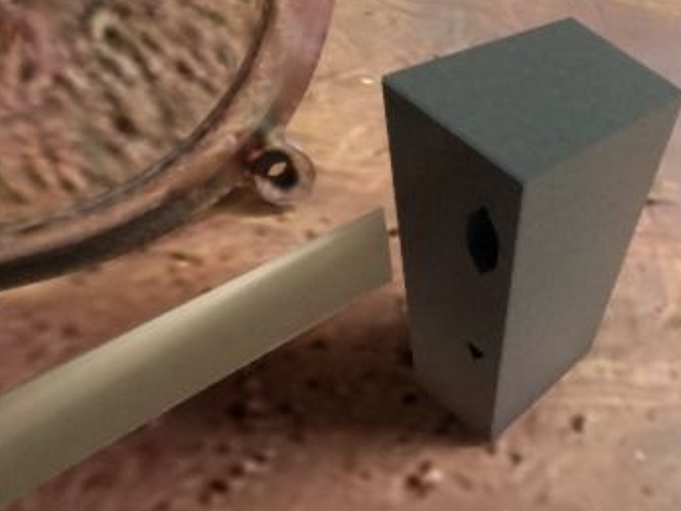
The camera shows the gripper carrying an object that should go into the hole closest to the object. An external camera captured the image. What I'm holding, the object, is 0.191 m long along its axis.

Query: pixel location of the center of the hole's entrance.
(482,242)
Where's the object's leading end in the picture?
(388,246)
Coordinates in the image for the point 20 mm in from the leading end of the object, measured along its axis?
(236,326)
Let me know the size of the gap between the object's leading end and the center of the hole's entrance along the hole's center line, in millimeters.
12.7 mm
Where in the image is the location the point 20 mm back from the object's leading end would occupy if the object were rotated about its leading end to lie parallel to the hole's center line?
(238,327)
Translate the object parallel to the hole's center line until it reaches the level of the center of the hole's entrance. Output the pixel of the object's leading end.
(459,207)
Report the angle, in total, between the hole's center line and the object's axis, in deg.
0.6 deg
